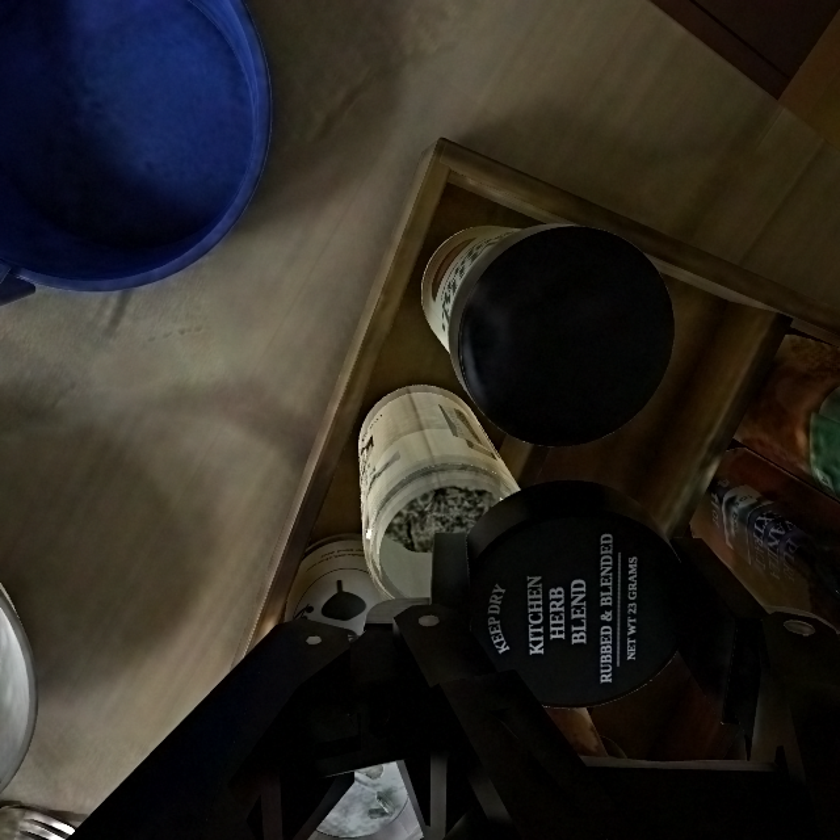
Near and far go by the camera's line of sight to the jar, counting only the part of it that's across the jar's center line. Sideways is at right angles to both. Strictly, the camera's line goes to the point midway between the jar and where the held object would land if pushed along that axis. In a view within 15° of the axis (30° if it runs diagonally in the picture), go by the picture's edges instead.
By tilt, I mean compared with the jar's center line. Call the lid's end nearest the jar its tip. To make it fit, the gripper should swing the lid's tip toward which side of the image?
Left
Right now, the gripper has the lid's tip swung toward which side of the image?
Right
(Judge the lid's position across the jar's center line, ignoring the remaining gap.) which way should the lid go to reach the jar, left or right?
left
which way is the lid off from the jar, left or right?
right
